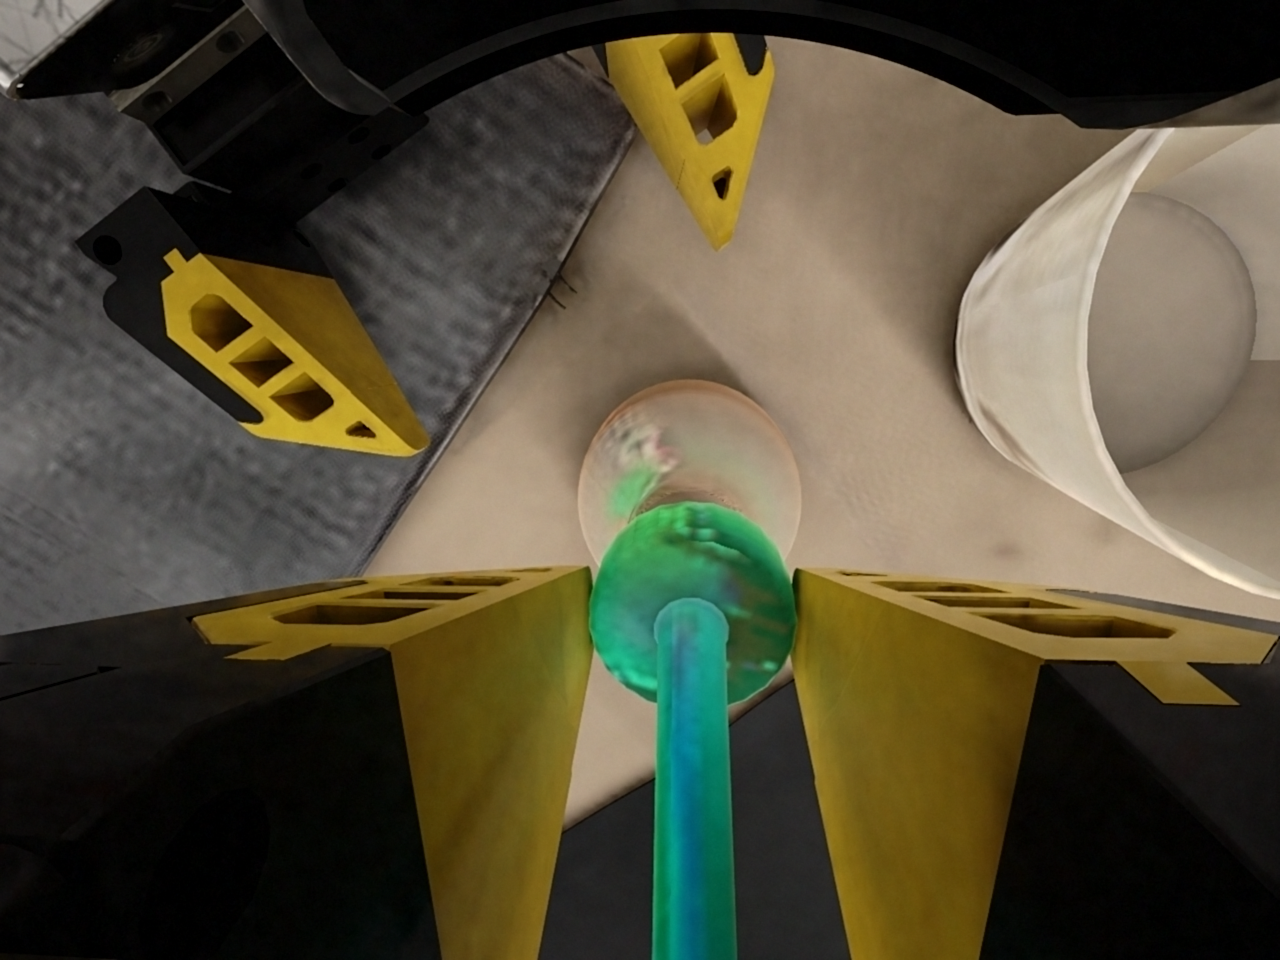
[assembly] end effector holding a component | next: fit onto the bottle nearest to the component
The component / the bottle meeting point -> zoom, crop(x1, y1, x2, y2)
crop(480, 220, 1220, 960)
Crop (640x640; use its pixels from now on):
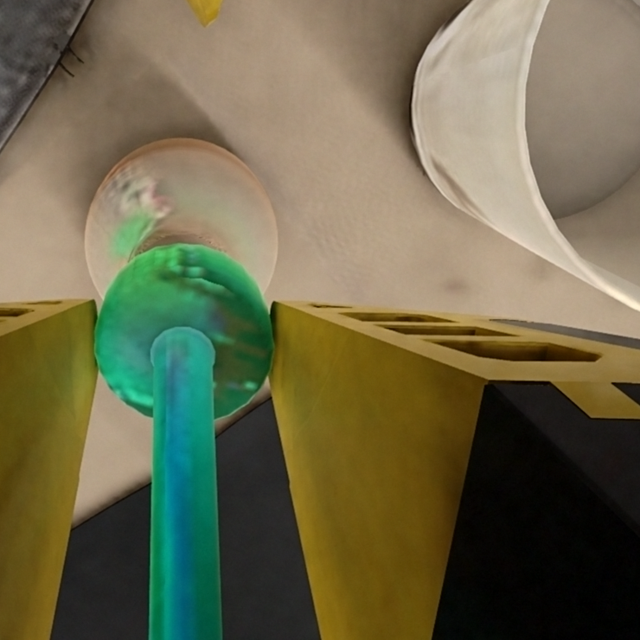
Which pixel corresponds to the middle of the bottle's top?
x=181, y=284
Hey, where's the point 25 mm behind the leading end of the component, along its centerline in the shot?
x=181, y=398
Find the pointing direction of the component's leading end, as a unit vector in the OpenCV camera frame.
[0.09, -0.30, 0.95]
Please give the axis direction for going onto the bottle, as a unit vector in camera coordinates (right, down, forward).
[0.07, -0.16, 0.98]
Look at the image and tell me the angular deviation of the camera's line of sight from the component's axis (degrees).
28
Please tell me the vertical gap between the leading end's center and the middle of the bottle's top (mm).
25.2
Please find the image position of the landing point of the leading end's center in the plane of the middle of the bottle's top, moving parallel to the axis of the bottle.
x=182, y=284
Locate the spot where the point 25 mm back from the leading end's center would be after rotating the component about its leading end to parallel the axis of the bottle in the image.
x=185, y=377
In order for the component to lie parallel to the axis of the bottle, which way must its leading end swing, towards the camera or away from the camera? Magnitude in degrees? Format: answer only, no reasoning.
8° away
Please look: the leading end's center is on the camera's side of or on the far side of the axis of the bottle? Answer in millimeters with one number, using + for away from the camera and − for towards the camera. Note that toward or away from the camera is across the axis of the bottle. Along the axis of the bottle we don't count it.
-0.1
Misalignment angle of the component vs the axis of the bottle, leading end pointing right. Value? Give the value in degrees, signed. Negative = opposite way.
1
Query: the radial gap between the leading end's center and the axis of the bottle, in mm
0.3
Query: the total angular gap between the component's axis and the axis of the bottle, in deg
8
